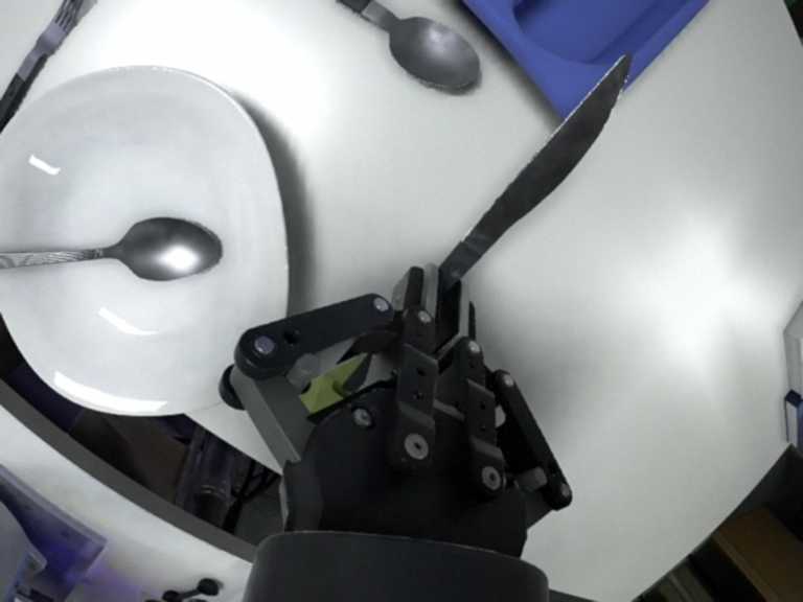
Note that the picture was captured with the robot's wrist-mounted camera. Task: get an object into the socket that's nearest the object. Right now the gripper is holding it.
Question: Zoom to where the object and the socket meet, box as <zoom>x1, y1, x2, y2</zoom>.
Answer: <zoom>300, 330, 410, 440</zoom>
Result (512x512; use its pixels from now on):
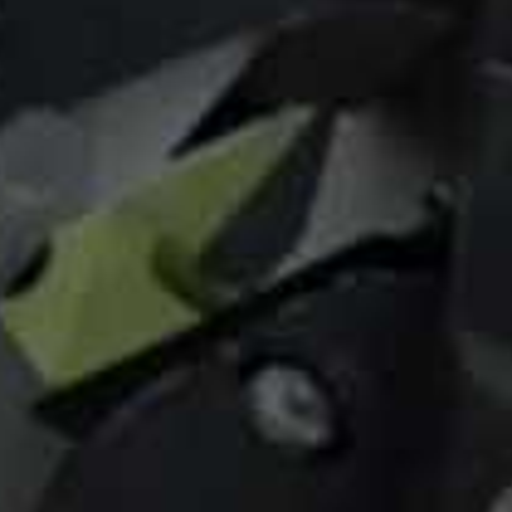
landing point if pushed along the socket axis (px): (200,288)

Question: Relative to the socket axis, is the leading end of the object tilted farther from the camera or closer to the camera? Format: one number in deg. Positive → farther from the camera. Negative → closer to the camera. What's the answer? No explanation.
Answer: 2
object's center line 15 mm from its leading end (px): (281,210)
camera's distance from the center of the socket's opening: 24.3 cm
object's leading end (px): (220,277)
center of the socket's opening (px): (191,281)
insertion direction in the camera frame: [-0.72, 0.49, 0.50]
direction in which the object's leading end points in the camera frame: [-0.56, 0.67, 0.49]
